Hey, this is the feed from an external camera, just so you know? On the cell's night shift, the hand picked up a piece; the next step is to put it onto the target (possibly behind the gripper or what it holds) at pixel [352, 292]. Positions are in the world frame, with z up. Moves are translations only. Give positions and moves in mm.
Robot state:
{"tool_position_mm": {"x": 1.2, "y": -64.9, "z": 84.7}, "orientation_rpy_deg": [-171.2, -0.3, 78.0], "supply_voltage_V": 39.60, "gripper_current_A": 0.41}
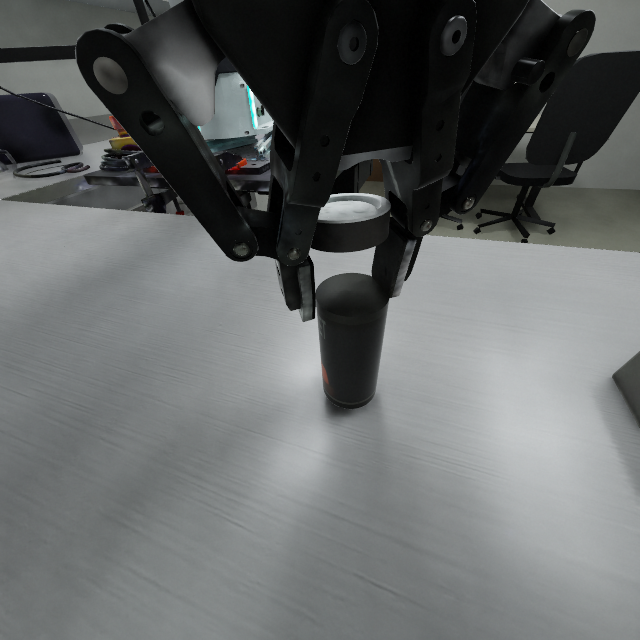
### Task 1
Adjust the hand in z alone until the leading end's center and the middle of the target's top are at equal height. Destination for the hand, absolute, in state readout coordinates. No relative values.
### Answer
{"x": 1.2, "y": -64.9, "z": 51.6}

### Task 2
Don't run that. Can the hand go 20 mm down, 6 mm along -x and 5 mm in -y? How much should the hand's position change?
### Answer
{"x": -6.0, "y": -5.0, "z": -20.0}
